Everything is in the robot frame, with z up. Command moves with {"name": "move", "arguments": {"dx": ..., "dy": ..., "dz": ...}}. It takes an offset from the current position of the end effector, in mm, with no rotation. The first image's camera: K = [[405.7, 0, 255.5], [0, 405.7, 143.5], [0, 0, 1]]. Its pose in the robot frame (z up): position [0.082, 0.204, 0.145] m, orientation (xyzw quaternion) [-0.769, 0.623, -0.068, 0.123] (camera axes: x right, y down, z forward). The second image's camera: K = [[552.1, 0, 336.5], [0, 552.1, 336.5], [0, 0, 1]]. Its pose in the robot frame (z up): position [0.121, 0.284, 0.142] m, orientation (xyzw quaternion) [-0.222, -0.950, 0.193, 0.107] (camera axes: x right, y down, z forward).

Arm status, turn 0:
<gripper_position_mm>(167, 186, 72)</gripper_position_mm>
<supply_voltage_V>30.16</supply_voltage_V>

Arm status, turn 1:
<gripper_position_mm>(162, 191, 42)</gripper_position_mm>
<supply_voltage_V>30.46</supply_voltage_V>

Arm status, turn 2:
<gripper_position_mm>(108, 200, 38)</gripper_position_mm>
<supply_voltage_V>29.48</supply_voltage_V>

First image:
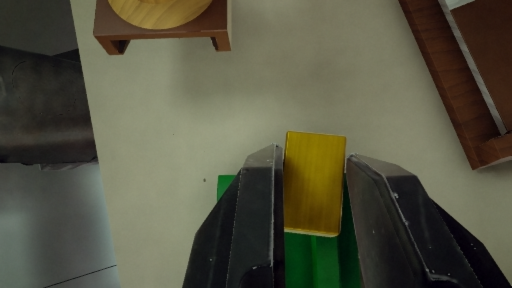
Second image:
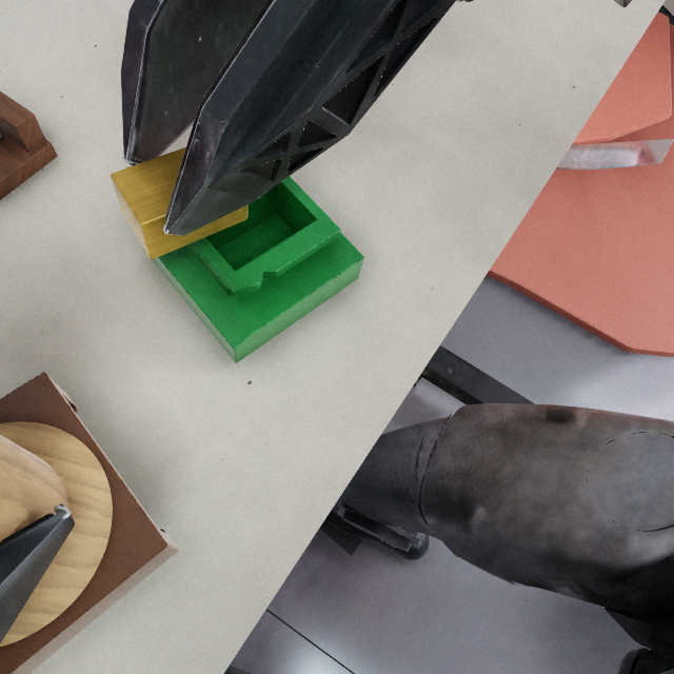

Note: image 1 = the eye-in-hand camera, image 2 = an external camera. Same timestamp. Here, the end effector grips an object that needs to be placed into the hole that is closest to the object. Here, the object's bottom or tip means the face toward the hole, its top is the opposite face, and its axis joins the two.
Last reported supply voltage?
29.48 V
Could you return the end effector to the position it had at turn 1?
{"name": "move", "arguments": {"dx": 54, "dy": -9, "dz": 4}}
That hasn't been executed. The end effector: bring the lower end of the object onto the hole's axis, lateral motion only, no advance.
{"name": "move", "arguments": {"dx": -17, "dy": 3, "dz": 0}}
